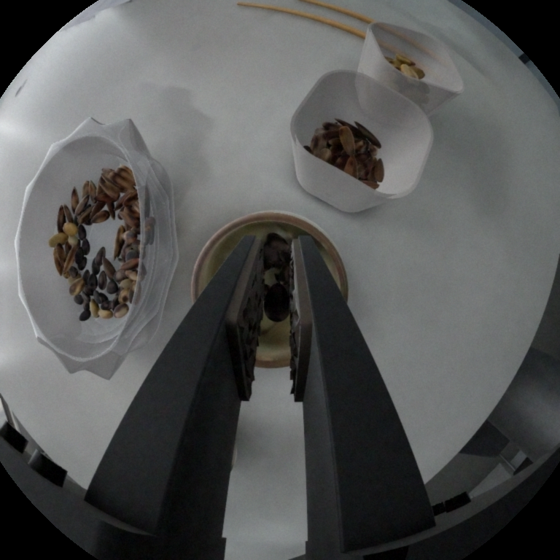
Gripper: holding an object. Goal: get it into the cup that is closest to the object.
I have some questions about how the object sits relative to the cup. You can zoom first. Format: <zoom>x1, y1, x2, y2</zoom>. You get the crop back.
<zoom>130, 170, 470, 510</zoom>
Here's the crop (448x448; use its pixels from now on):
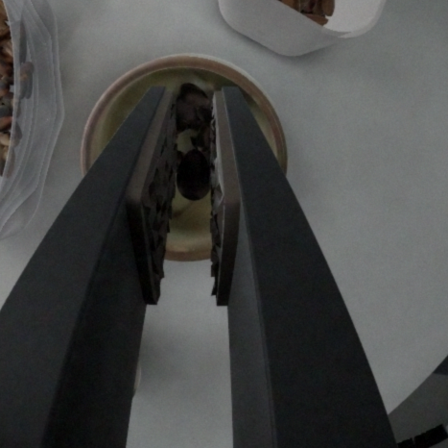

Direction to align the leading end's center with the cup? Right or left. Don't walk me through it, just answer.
Left

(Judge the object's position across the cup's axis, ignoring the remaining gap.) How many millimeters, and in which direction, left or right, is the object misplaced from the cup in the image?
4 mm, right

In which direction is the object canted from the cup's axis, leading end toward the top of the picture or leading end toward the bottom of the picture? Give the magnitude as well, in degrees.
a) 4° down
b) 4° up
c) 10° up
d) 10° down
d

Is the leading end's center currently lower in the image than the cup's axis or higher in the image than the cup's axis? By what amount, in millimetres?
2 mm lower

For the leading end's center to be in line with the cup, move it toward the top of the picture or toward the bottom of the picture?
Up
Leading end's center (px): (194, 174)
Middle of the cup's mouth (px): (180, 164)
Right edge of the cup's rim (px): (280, 164)
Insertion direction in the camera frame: [0.03, -0.10, 0.99]
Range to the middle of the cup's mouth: 9.1 cm

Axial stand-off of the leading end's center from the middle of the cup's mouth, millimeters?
Can't tell exactly from nearly end-on: about 0 to 8 mm. A side view would help.
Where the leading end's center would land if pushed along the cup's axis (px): (194, 172)
